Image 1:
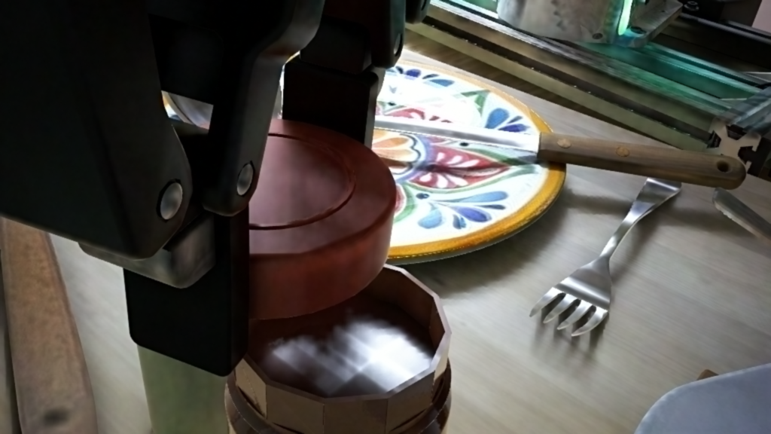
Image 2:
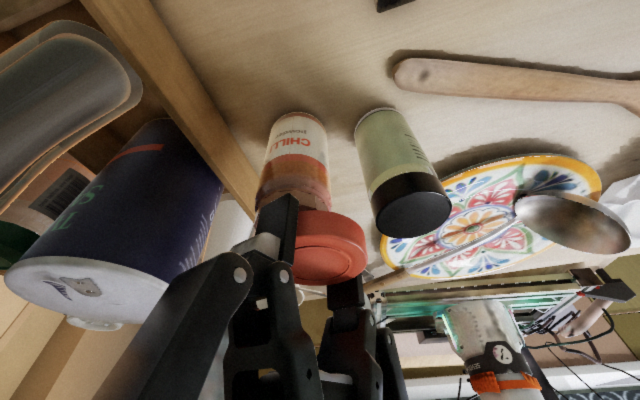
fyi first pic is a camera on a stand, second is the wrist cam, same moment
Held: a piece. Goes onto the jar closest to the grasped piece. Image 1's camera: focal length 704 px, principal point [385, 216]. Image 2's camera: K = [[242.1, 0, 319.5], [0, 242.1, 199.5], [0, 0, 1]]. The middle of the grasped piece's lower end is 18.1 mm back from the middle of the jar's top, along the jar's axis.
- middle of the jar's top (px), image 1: [341, 320]
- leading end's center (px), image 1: [263, 233]
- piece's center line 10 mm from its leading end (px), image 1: [263, 195]
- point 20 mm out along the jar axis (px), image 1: [344, 248]
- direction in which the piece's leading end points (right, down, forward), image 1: [-0.10, 0.82, 0.56]
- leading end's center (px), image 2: [315, 241]
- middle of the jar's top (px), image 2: [292, 228]
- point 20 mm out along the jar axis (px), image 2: [290, 255]
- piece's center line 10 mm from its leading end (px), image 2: [315, 257]
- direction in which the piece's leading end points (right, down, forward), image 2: [0.00, -0.74, 0.68]
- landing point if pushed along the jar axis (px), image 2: [315, 216]
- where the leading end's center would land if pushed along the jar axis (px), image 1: [266, 297]
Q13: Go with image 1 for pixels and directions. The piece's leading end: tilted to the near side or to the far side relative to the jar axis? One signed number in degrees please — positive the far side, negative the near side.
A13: 1
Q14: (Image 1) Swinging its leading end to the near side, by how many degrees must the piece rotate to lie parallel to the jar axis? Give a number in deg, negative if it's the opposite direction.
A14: 1
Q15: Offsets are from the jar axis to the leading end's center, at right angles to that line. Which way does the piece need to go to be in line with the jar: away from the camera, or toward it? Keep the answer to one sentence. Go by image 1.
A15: It needs to go toward the camera.
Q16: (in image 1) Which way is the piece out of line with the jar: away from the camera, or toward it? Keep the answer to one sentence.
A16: It is out of line away from the camera.
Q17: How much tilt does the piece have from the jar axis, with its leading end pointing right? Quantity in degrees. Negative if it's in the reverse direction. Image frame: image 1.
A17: -2
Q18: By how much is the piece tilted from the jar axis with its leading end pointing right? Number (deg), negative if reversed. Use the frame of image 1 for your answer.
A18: -2
